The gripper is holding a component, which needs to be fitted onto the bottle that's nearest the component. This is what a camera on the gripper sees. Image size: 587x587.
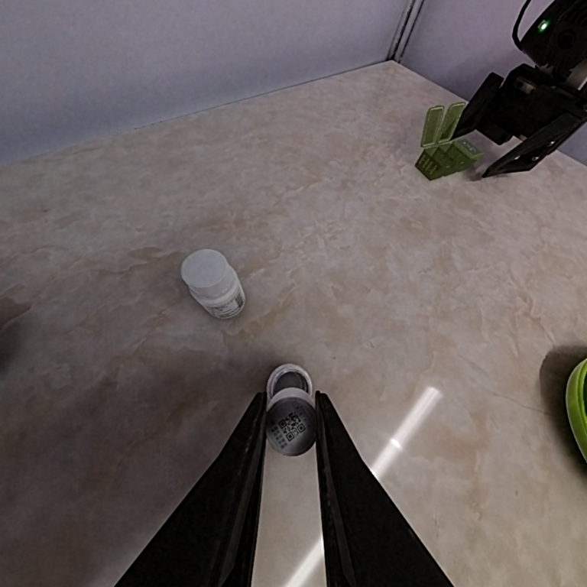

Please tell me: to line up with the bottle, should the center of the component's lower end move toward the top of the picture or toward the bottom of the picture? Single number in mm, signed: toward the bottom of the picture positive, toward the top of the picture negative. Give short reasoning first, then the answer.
Leading end at [292, 414], bottle at [292, 390]
Gap along the axis ≈ 4.6 mm
Pushed straight on, it lands at [291, 413]
Its miss has a component of 23.0 px toward the bottom of the picture
Scale that way ≈ 2.07 px/mm
Offset = 23.0 / 2.07 = 11.1 mm
So: -11.1

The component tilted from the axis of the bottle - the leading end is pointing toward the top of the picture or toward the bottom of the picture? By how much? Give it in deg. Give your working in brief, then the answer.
Leading end at [292, 414]
10 mm back along its center line: [291, 424]
If it were straight, that would be at [294, 418]
The difference has a component of 5.9 px toward the bottom of the picture
At about 2.54 px/mm, that's 5.9 / 2.54 = 2.3 mm
Its tail end leans asin(2.3 / 10) = 13° that way, so its leading end points toward the top of the picture
So: Up, 13°

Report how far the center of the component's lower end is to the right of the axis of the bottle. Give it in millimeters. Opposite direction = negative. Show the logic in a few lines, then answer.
Leading end at [292, 414], bottle at [292, 390]
Gap along the axis ≈ 4.6 mm
Pushed straight on, it lands at [291, 413]
Its miss has a component of 0.5 px left
Scale that way ≈ 1.81 px/mm
Offset = 0.5 / 1.81 = 0.3 mm
So: -0.3

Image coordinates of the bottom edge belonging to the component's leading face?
[292, 443]

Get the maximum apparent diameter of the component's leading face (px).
56 px

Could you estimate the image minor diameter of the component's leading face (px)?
50 px

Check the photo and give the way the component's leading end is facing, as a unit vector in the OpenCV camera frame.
[0.01, 0.17, 0.98]

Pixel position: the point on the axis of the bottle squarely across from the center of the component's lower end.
[292, 390]

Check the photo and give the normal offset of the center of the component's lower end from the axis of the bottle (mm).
11.1 mm
